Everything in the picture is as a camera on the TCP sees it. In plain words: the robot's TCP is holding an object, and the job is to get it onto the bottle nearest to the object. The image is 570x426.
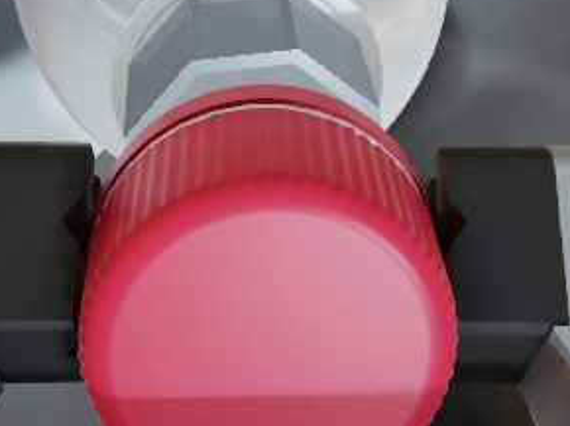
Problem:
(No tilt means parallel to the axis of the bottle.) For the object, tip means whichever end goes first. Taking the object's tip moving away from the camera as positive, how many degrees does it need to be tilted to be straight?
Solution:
-5.8°

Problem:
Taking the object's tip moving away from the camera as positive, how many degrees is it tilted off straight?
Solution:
5.8°

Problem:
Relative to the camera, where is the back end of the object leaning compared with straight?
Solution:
Toward the camera

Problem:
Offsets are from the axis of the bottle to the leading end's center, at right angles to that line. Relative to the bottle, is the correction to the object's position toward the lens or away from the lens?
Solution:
Toward the lens

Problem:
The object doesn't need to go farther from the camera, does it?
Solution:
No, it doesn't.
